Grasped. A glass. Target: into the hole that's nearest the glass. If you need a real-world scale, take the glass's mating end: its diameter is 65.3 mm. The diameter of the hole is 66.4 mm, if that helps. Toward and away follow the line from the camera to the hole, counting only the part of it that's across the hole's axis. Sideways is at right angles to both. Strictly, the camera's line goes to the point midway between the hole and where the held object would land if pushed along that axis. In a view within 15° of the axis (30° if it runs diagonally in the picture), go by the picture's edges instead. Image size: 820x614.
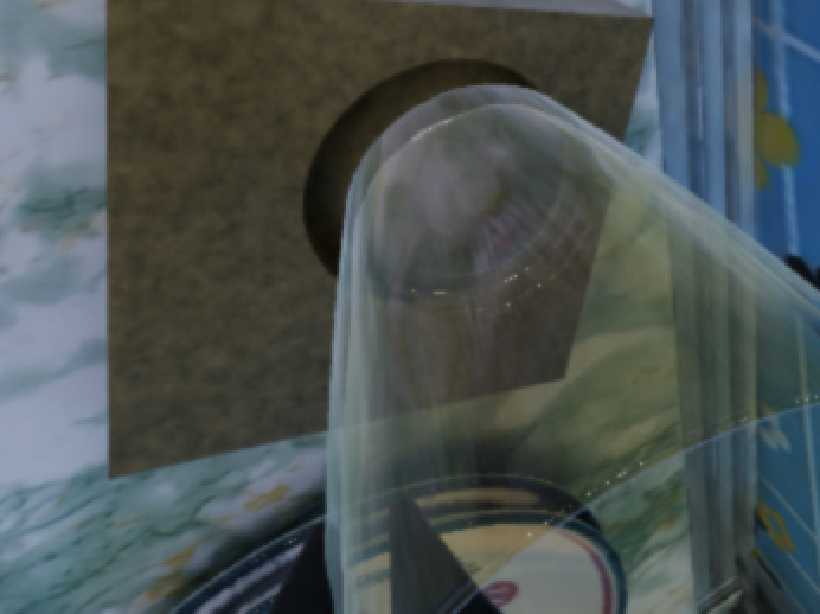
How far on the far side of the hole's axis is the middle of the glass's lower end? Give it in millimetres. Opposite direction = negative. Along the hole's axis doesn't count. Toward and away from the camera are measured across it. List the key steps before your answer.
Leading end at (473, 194), hole at (443, 186)
Gap along the axis ≈ 4.2 mm
Pushed straight in, it lands at (467, 185)
Its miss has a component of 13.1 px further from the camera
Scale that way ≈ 3.25 px/mm
Offset = 13.1 / 3.25 = 4.0 mm
So: 4.0
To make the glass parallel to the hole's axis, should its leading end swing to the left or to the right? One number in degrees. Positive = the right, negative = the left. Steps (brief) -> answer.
Leading end at (473, 194)
50 mm back along its center line: (554, 364)
If it were straight, that would be at (580, 347)
The difference has a component of 30.5 px to the left
At about 5.89 px/mm, that's 30.5 / 5.89 = 5.2 mm
Its tail end leans asin(5.2 / 50) = 6° that way, so its leading end points to the right
So: -6
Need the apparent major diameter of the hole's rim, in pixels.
279 px
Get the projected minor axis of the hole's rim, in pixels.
220 px
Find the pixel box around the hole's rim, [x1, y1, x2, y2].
[303, 58, 563, 300]
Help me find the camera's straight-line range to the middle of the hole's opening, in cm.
15.7 cm
